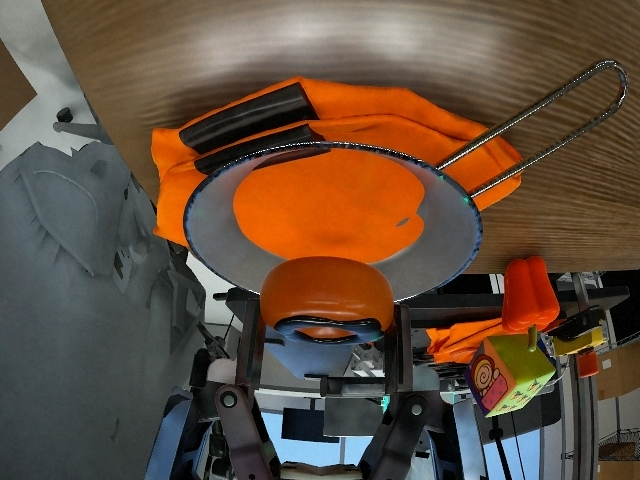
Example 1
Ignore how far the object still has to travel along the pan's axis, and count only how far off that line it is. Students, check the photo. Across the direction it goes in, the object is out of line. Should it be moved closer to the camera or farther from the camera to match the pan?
Closer
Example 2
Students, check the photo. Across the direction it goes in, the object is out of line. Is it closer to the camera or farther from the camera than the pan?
Farther
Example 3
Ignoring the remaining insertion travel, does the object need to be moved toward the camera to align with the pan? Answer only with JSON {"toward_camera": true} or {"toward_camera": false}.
{"toward_camera": true}
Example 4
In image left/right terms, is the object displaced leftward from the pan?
Yes
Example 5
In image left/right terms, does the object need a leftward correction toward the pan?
No
